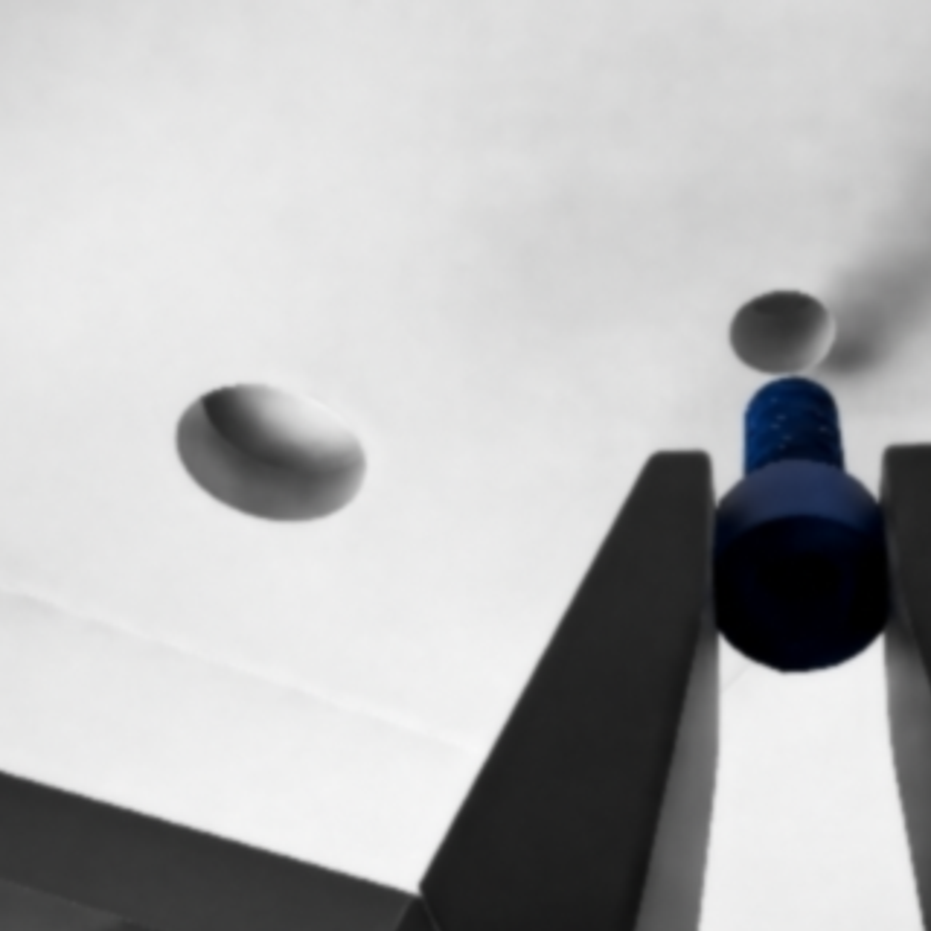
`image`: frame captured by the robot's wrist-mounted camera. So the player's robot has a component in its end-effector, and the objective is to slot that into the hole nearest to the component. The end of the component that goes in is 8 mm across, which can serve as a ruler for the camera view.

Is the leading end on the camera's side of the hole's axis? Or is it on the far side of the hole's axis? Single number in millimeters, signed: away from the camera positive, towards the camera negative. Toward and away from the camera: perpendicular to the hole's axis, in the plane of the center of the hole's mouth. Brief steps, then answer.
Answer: Leading end at [791, 416], hole at [782, 334]
Gap along the axis ≈ 5.4 mm
Pushed straight in, it lands at [788, 378]
Its miss has a component of 44.1 px away from the camera
Scale that way ≈ 8.97 px/mm
Offset = 44.1 / 8.97 = 4.9 mm
=> 4.9
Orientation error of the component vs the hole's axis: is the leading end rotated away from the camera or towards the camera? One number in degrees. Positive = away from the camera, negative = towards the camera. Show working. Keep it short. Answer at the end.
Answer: Leading end at [791, 416]
20 mm back along its center line: [797, 535]
If it were straight, that would be at [804, 591]
The difference has a component of 49.4 px towards the camera
At about 9.37 px/mm, that's 49.4 / 9.37 = 5.3 mm
Its tail end leans asin(5.3 / 20) = 15° that way, so its leading end points away from the camera
=> 15
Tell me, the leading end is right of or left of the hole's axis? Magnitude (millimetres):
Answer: right, 0.2 mm
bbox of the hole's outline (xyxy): [731, 292, 833, 374]
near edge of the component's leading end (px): [788, 373]
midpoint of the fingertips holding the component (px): [783, 490]
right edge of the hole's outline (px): [833, 330]
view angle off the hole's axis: 37 deg
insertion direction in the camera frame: [-0.01, -0.65, 0.76]
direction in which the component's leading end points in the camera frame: [0.03, -0.43, 0.90]
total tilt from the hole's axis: 15 deg
